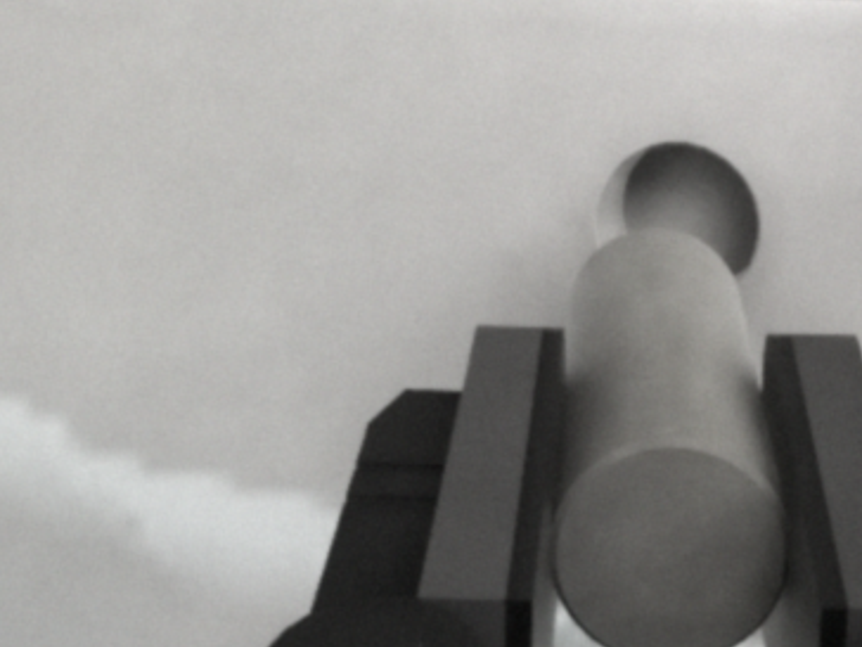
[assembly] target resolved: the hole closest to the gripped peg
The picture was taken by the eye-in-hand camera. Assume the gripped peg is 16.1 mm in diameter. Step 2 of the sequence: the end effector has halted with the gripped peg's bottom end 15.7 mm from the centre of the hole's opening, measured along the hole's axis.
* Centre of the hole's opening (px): [676, 225]
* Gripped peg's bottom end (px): [654, 310]
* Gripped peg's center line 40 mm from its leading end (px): [666, 493]
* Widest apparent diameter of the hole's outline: 165 px
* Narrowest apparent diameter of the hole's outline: 158 px
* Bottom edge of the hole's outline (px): [676, 307]
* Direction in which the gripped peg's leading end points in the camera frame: [-0.02, -0.15, 0.99]
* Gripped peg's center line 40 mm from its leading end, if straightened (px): [551, 414]
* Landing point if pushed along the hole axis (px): [682, 281]
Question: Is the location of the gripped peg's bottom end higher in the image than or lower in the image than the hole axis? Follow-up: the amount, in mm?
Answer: Lower, 5.8 mm
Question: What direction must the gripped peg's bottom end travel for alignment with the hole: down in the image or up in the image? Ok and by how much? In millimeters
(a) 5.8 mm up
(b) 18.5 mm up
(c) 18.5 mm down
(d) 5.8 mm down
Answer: a
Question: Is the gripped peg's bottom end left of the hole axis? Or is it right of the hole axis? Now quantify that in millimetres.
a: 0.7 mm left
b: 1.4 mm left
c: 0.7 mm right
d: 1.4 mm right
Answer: c
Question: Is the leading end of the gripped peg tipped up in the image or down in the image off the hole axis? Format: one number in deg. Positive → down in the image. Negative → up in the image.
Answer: -8
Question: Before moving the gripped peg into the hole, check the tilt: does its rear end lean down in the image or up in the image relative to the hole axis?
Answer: Down
